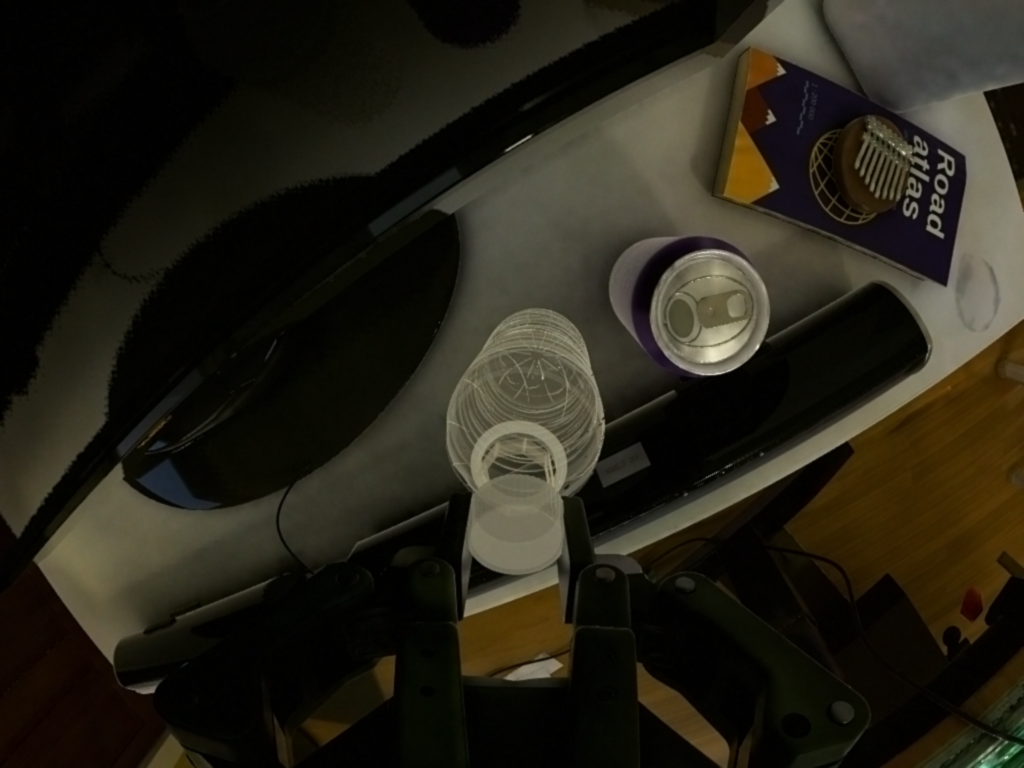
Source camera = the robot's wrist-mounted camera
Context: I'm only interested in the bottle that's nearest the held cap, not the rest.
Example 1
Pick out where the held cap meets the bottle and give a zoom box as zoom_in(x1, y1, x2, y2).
zoom_in(420, 390, 620, 590)
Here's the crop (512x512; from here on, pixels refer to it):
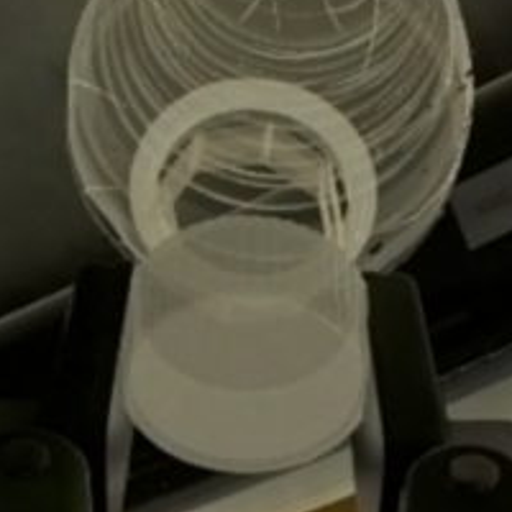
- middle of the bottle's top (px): (243, 241)
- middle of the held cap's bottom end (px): (247, 312)
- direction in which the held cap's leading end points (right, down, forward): [0.01, -0.43, 0.90]
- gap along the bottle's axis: 5.0 mm
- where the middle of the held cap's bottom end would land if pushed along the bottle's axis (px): (250, 292)
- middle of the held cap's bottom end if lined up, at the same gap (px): (240, 260)
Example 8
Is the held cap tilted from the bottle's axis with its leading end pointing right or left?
left
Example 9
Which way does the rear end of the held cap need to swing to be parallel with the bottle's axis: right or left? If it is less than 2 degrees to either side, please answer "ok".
left
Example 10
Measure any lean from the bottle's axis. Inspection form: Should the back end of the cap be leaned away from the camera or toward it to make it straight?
The back end should be leaned 9° toward the camera.
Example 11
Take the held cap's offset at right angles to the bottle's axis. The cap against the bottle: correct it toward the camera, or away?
toward the camera
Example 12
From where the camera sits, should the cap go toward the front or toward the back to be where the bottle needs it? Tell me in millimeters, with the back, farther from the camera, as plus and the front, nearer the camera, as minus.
-6.8 mm
